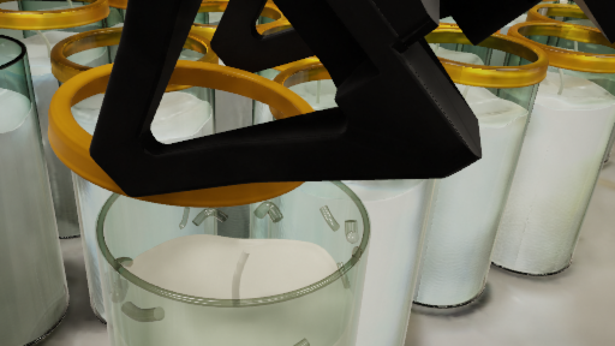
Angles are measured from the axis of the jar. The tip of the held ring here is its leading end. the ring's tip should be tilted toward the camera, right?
yes
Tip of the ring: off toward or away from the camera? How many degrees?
Away, 2°
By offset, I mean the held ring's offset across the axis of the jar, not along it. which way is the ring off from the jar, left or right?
left
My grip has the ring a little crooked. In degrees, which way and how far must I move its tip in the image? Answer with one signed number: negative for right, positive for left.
-6°
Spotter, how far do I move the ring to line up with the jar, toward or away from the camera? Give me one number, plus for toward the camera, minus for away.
+27.7 mm
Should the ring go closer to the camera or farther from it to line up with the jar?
Closer
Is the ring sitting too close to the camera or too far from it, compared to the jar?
Too far
